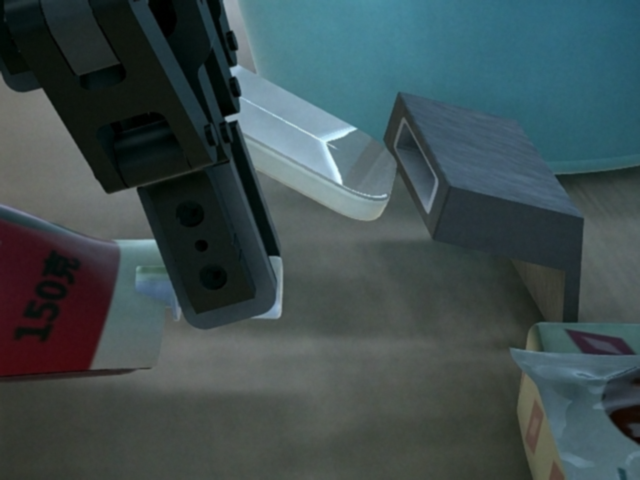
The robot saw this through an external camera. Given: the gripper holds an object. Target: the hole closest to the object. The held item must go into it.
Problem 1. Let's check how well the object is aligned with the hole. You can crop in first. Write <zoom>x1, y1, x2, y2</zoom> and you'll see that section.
<zoom>170, 10, 500, 340</zoom>
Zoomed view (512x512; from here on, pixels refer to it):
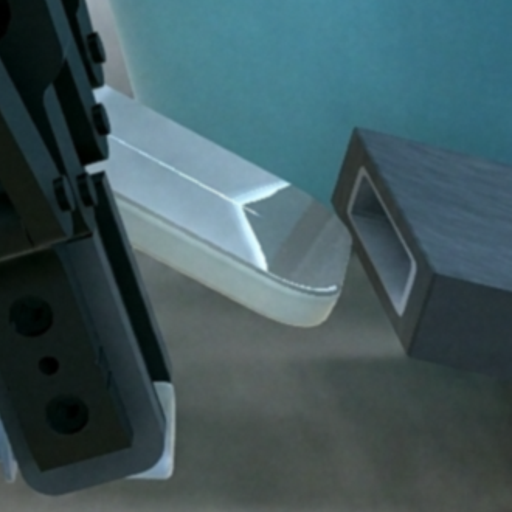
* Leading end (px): [340, 280]
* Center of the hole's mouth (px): [380, 237]
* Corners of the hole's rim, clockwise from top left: [363, 171], [413, 263], [398, 309], [350, 214]
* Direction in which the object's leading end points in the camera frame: [0.88, 0.47, 0.08]
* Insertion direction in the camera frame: [0.95, 0.22, 0.22]
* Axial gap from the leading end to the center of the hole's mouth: 7.6 mm
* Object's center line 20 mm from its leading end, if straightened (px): [234, 254]
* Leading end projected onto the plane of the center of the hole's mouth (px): [380, 289]
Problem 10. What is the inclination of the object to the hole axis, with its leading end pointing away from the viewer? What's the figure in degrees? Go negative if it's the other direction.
-8.7
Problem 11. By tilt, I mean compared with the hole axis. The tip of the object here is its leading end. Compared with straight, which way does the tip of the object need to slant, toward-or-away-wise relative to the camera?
Away from the camera
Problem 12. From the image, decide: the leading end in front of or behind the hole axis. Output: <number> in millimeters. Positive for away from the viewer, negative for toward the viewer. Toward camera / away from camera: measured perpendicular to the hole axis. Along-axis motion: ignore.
-8.5
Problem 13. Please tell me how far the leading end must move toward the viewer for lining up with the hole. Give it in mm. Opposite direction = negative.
-8.5
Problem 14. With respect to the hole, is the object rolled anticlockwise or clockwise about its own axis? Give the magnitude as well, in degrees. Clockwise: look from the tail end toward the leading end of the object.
Clockwise, 5.5 degrees
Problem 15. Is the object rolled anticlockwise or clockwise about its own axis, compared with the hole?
Clockwise
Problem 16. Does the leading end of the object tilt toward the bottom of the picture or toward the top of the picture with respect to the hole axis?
Down
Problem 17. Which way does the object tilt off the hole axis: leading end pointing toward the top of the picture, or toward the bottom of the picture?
Down
